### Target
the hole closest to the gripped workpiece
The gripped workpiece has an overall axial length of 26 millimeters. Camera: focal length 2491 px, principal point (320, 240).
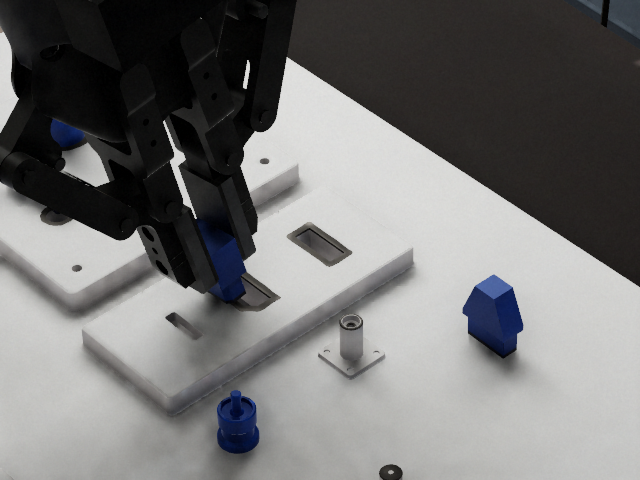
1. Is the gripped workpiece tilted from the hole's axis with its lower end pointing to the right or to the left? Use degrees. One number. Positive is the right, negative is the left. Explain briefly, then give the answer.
Lower end at (224, 290)
20 mm back along its center line: (208, 249)
If it were straight, that would be at (221, 248)
The difference has a component of 13.0 px to the left
At about 2.84 px/mm, that's 13.0 / 2.84 = 4.6 mm
Its top leans asin(4.6 / 20) = 13° that way, so its lower end points to the right
Answer: +13
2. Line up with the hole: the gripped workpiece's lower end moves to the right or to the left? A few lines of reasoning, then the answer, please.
Lower end at (224, 290), hole at (243, 291)
Gap along the axis ≈ 2.8 mm
Pushed straight in, it lands at (224, 296)
Its miss has a component of 19.3 px to the left
Scale that way ≈ 2.79 px/mm
Offset = 19.3 / 2.79 = 6.9 mm
Answer: Right
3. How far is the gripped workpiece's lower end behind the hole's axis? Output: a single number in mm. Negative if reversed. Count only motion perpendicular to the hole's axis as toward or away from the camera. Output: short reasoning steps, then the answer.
Lower end at (224, 290), hole at (243, 291)
Gap along the axis ≈ 2.8 mm
Pushed straight in, it lands at (224, 296)
Its miss has a component of 4.3 px toward the viewer
Scale that way ≈ 1.86 px/mm
Offset = 4.3 / 1.86 = 2.3 mm
Answer: -2.3
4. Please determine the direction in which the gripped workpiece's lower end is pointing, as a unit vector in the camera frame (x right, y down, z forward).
[0.25, 0.74, 0.63]
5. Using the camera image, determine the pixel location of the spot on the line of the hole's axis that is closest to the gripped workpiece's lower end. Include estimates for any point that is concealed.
(243, 285)
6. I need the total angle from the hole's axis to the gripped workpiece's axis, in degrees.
13
